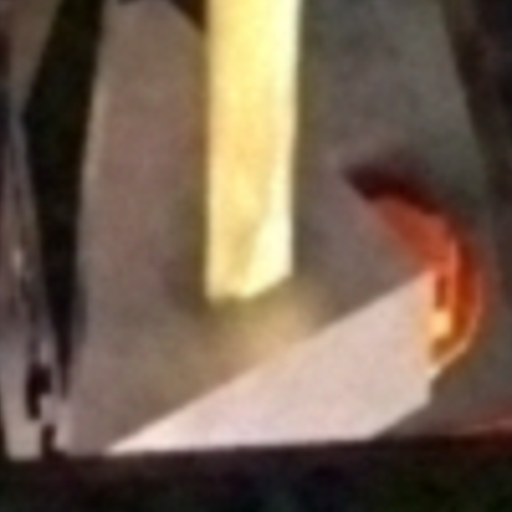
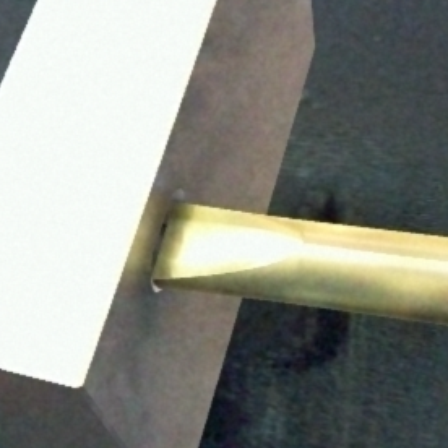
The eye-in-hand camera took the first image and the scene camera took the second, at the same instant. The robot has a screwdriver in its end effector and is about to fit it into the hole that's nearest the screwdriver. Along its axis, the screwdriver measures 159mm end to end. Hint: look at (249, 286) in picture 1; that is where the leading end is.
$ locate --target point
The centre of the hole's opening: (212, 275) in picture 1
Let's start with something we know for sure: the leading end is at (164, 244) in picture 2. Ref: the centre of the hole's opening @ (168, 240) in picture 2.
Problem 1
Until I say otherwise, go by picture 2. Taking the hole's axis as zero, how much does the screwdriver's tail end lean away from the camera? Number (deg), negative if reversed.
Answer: -4.6
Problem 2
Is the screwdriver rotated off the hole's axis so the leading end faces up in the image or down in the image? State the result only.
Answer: down
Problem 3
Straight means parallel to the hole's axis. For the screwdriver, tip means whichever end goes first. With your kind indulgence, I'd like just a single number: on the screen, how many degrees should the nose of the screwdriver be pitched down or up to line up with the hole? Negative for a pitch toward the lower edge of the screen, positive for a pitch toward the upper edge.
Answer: +4.8°
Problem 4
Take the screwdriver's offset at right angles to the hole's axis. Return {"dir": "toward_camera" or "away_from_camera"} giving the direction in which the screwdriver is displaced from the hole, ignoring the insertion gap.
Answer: {"dir": "toward_camera"}
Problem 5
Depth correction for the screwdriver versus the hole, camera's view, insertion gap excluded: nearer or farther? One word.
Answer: farther
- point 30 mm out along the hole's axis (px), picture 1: (208, 107)
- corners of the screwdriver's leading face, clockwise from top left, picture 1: (205, 297), (279, 258), (292, 276), (218, 316)
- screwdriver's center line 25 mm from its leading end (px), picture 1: (251, 162)
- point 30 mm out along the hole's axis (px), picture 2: (372, 284)
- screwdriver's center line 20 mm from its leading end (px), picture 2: (302, 262)
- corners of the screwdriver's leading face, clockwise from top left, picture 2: (172, 200), (178, 211), (155, 289), (149, 279)
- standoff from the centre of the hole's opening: 1.1 mm
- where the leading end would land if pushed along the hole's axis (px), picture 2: (156, 242)
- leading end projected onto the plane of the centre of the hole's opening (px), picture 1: (249, 292)
